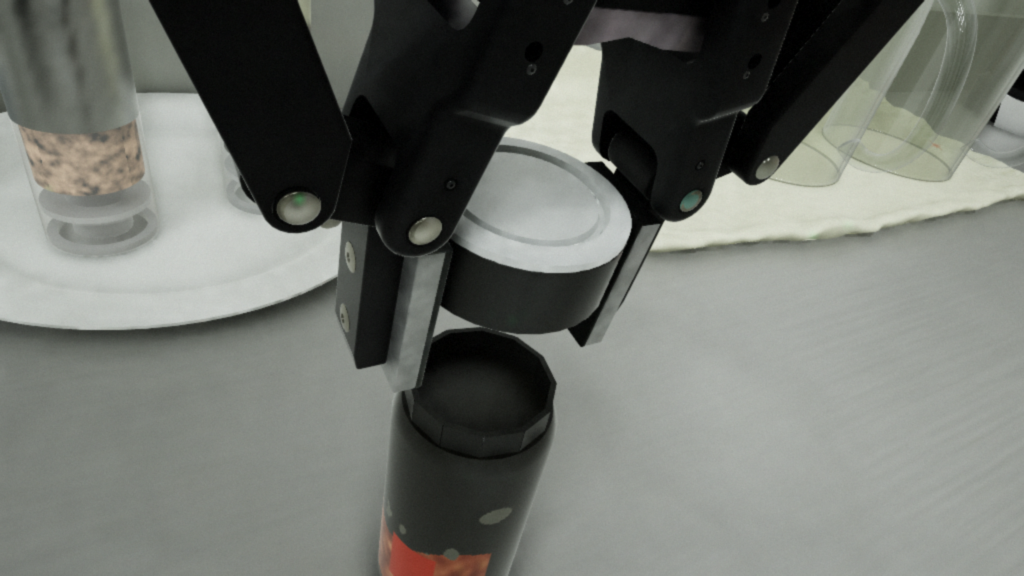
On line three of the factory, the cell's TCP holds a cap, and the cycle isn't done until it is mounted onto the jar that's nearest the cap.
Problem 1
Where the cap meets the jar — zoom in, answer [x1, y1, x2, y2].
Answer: [250, 130, 690, 570]
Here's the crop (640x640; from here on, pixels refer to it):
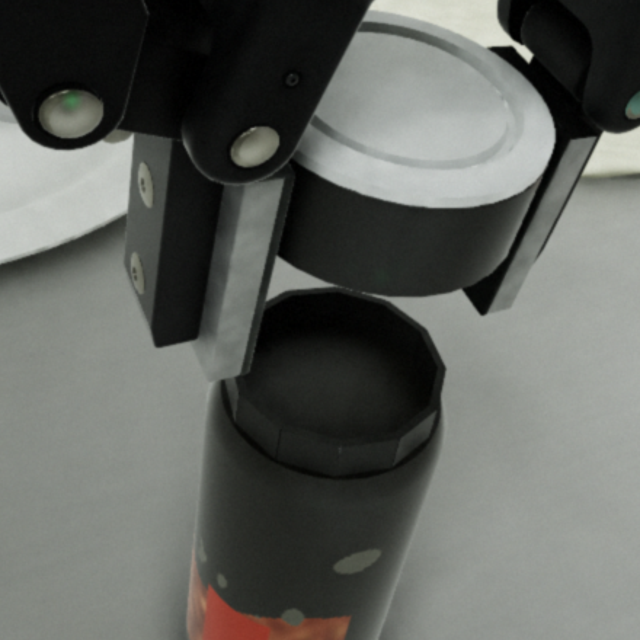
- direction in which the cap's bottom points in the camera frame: [-0.23, 0.73, 0.64]
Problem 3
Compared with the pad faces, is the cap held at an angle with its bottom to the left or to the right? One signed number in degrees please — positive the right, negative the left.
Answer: 0.4
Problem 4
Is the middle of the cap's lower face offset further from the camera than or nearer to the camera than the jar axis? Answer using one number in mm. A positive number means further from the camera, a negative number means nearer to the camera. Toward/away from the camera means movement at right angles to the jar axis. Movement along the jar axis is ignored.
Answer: 0
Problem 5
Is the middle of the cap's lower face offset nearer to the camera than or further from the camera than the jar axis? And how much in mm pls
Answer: 0 mm
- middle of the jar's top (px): x=338, y=359
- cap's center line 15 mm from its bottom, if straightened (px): x=392, y=95
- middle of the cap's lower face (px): x=373, y=189
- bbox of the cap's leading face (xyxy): [224, 102, 513, 298]
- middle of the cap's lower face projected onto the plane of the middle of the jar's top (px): x=336, y=360
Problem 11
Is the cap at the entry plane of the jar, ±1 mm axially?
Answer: no
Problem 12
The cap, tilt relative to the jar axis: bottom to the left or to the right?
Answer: left
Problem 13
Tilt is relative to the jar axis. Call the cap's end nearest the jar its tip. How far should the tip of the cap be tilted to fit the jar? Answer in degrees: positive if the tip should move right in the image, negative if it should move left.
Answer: +3.6°
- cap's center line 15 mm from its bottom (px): x=399, y=101
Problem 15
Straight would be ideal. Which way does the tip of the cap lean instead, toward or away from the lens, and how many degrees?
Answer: Away from the lens, 3.9°
